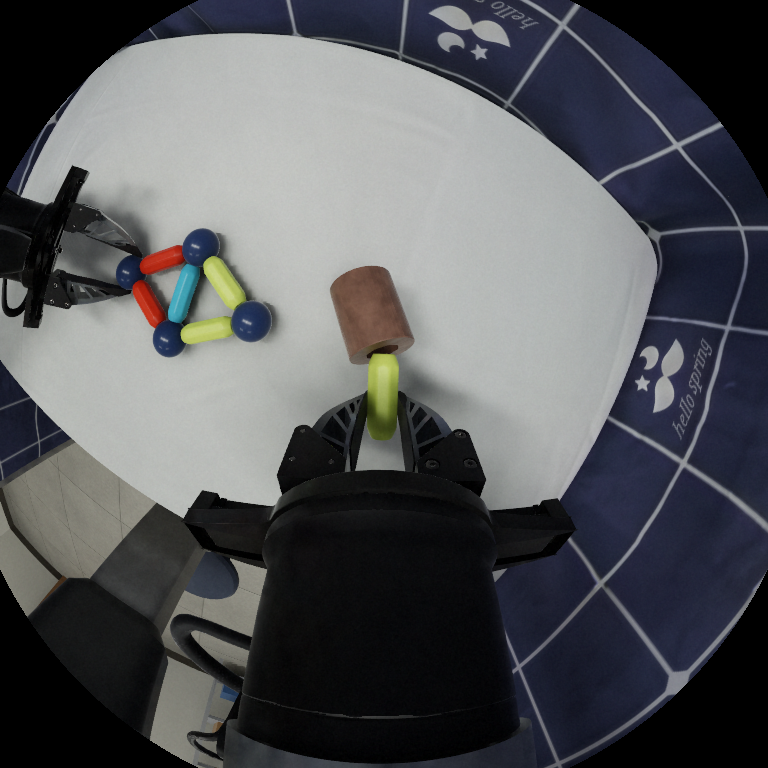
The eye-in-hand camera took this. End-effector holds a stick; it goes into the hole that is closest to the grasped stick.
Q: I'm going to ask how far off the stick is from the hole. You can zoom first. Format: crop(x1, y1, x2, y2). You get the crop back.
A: crop(330, 300, 500, 470)
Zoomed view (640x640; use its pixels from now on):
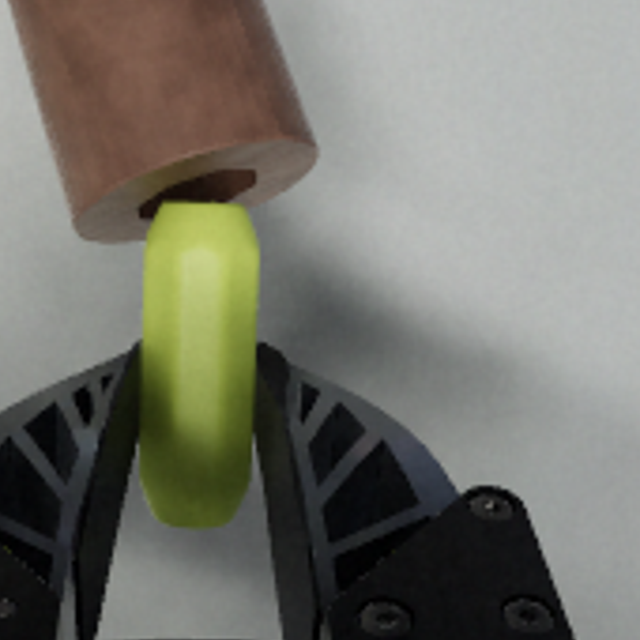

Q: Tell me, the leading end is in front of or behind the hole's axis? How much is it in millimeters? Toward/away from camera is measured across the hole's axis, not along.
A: Unclear from this view: probably between 11.0 mm in front and 1.0 mm in front. A closer look or another angle would help.

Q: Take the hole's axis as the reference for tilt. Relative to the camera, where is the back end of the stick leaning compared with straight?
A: Away from the camera

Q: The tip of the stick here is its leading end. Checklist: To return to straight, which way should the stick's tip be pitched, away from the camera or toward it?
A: The tip should be pitched 16° away from the camera.

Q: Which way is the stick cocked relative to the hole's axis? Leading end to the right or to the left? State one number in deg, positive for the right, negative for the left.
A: 20

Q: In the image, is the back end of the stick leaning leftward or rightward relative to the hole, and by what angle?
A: Leftward, 20°
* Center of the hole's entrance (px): (198, 195)
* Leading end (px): (203, 202)
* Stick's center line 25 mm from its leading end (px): (198, 357)
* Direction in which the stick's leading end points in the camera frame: [0.03, -0.99, -0.11]
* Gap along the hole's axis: 2.7 mm
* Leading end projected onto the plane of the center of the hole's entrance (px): (198, 187)
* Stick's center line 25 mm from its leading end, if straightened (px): (251, 350)
